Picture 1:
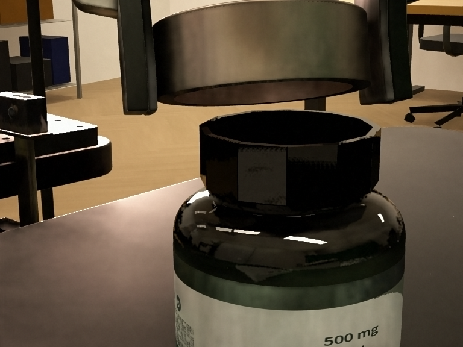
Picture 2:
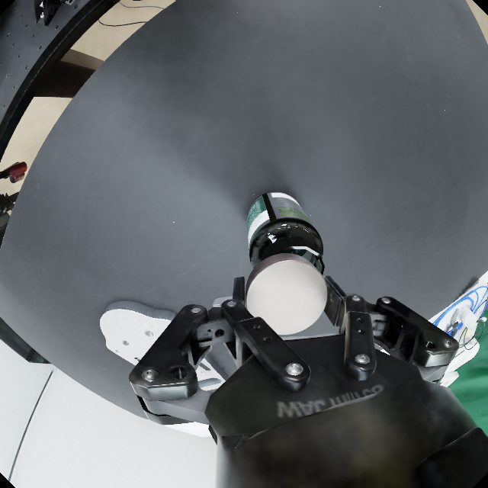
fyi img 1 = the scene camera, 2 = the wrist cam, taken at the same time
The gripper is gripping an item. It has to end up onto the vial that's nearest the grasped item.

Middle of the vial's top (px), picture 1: (289, 125)
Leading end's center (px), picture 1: (262, 94)
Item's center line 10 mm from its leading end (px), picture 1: (260, 54)
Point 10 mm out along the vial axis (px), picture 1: (289, 88)
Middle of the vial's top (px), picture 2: (293, 274)
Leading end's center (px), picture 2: (283, 289)
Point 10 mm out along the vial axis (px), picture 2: (296, 282)
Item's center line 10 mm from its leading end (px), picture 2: (286, 295)
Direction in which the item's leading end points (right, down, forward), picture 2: [-0.01, -0.21, 0.98]
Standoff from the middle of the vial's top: 9.9 mm
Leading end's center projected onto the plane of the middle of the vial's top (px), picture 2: (281, 281)
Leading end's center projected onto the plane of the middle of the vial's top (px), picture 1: (262, 132)
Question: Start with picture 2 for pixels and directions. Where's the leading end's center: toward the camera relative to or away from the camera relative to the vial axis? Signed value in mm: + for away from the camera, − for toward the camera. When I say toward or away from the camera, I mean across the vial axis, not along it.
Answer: 3.2
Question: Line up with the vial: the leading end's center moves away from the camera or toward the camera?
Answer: Toward
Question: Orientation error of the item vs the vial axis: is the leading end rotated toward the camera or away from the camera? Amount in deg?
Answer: 16° away
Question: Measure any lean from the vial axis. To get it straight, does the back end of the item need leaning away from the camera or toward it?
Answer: Away from the camera
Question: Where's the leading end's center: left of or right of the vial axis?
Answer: Left
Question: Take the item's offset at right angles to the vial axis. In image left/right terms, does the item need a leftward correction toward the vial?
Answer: No
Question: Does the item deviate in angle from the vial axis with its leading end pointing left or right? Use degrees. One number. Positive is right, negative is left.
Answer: -5
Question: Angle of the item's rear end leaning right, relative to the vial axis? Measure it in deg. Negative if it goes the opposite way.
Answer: 5
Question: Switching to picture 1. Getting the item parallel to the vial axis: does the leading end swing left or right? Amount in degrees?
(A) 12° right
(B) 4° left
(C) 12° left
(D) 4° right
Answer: B
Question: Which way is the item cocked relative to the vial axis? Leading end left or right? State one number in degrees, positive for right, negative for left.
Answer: 4
